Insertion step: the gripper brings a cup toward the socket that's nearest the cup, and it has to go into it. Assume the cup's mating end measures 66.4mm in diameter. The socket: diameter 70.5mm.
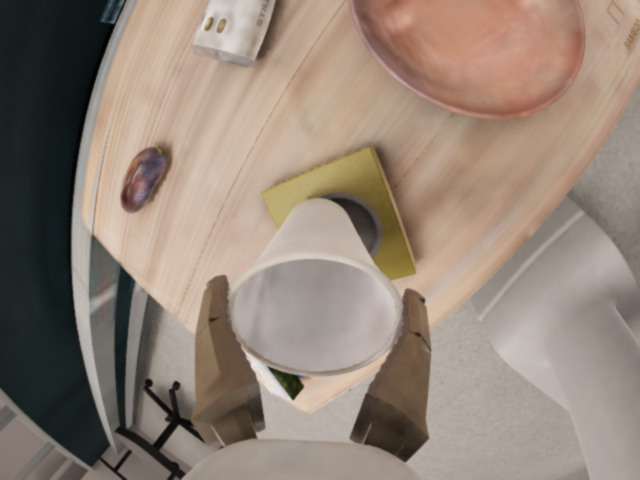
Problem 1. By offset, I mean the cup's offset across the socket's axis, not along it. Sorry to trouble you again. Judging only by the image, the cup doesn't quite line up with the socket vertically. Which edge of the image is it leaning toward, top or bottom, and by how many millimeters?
Top, 7.1 mm
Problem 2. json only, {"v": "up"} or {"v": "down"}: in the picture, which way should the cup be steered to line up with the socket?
{"v": "down"}
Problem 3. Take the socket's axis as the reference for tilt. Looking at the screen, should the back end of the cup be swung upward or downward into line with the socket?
upward
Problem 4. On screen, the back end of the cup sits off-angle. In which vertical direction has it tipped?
Down
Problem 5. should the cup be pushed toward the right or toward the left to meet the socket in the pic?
toward the right
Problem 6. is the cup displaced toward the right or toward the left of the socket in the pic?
toward the left
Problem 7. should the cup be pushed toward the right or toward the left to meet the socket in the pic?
toward the right
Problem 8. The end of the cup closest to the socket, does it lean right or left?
It leans left.
